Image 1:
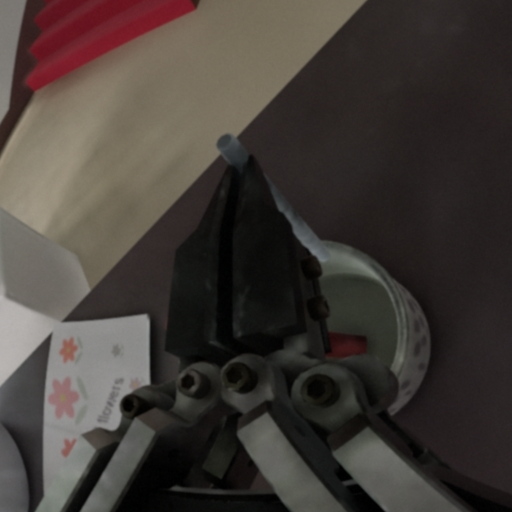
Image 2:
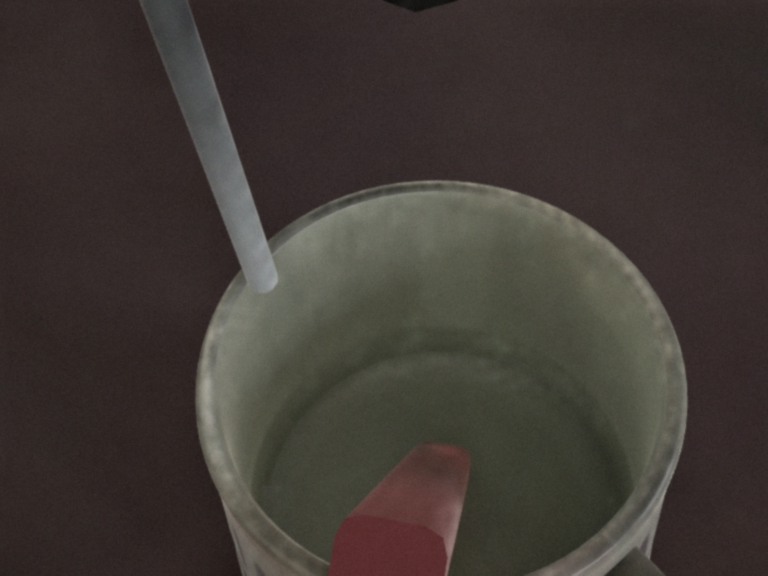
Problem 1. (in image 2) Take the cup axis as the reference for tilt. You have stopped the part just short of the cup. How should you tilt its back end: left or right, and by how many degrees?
Right, 2°
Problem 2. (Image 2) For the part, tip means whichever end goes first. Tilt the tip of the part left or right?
Left
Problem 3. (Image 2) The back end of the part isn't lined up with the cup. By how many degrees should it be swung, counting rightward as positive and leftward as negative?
+2°
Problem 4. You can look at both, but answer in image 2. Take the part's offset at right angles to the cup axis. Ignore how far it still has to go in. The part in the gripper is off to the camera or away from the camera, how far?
Away from the camera, 22.9 mm.
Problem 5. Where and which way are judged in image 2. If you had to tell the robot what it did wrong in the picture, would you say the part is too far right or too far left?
I'd say it's too far left.
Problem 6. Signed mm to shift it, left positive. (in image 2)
-32.1 mm
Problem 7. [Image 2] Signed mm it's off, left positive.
32.1 mm
